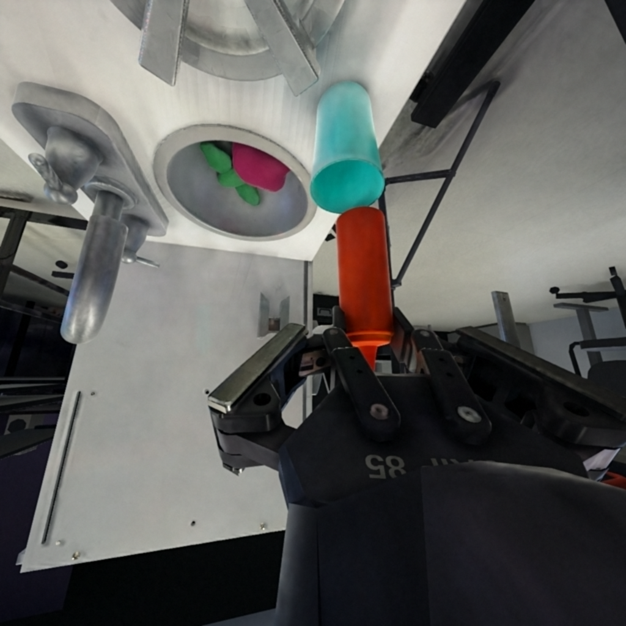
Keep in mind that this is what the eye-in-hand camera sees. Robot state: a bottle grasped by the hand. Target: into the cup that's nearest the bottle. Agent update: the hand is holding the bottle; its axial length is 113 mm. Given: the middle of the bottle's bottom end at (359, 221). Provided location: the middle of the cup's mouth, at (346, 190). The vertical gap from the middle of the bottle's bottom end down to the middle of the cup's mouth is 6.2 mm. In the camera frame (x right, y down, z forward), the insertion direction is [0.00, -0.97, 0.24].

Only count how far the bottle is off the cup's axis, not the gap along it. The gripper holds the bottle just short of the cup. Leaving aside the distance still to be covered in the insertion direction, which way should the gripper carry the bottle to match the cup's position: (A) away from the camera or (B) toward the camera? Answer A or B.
B
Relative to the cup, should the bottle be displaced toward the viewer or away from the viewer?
Toward the viewer
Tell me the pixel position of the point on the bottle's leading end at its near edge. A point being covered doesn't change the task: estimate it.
(359, 205)
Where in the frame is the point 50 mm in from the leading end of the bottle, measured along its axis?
(363, 283)
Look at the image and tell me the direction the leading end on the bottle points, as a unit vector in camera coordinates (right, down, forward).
[-0.01, -0.97, 0.23]
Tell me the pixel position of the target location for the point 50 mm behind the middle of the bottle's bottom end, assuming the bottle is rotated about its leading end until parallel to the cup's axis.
(362, 283)
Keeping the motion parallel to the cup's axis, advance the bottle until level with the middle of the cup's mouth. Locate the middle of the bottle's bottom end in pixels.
(359, 213)
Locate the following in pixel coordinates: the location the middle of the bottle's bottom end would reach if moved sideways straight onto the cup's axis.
(346, 198)
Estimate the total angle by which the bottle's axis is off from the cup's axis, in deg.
1 deg
